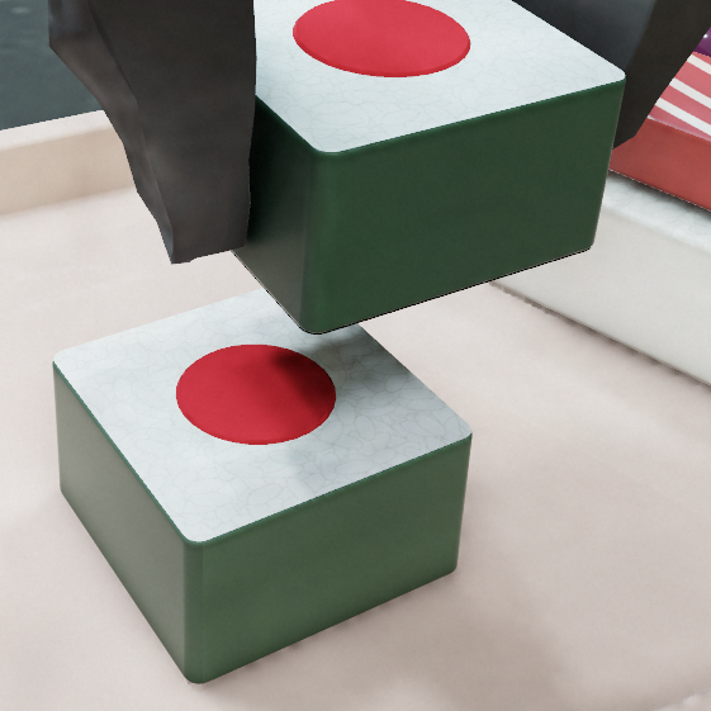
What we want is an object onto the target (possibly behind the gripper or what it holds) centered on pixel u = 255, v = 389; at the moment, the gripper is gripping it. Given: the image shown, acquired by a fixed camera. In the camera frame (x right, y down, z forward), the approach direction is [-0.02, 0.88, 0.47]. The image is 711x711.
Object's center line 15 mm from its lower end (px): (376, 87)
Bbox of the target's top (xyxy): [44, 270, 482, 546]
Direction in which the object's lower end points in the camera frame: [-0.04, 0.86, 0.51]
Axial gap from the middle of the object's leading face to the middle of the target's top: 22 mm
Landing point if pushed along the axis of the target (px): (355, 363)
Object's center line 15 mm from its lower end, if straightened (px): (373, 84)
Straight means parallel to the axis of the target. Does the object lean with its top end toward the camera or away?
toward
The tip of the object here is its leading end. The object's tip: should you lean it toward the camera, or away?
toward
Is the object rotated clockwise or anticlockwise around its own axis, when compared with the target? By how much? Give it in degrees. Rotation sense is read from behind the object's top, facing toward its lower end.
1.6 deg clockwise
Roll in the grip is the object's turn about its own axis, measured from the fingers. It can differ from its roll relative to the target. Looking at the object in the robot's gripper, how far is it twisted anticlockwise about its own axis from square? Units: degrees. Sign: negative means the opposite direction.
2.3
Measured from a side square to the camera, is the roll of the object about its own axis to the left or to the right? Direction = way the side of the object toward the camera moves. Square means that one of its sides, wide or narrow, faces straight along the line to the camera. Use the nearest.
Right
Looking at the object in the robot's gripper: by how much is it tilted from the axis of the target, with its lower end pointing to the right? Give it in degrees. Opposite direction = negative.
-1.4
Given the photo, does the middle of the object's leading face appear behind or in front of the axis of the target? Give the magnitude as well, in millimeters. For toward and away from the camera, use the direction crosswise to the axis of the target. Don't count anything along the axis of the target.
6 mm behind
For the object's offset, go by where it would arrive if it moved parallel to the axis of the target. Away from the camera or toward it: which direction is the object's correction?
Toward the camera.
